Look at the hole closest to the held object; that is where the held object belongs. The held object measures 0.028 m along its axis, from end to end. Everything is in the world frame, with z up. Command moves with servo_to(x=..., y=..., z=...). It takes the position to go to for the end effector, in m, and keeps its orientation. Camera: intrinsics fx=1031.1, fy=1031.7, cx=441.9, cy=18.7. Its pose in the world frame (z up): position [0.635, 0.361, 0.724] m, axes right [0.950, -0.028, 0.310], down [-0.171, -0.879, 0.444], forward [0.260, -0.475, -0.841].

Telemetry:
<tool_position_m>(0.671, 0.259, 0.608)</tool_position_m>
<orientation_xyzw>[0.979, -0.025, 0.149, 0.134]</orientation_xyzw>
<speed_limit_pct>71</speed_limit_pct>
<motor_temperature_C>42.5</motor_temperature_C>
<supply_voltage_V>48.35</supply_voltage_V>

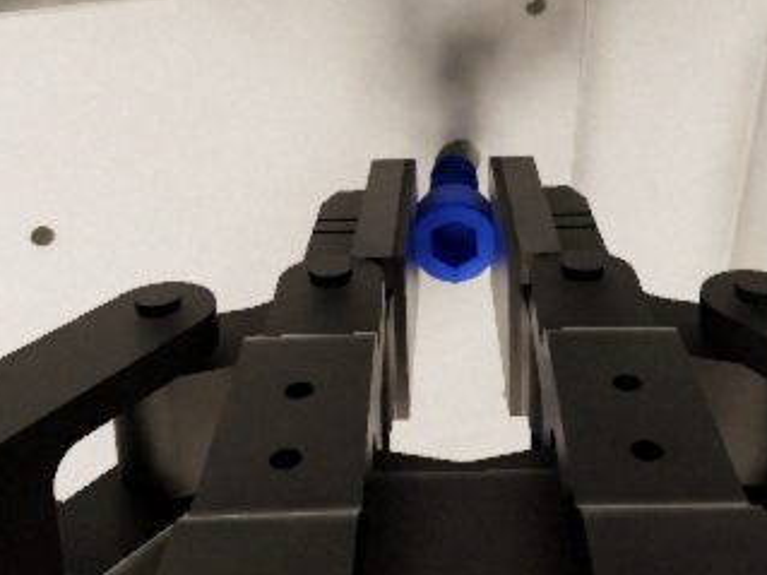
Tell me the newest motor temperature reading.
42.5 C
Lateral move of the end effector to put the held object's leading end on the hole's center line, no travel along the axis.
servo_to(x=0.673, y=0.259, z=0.608)
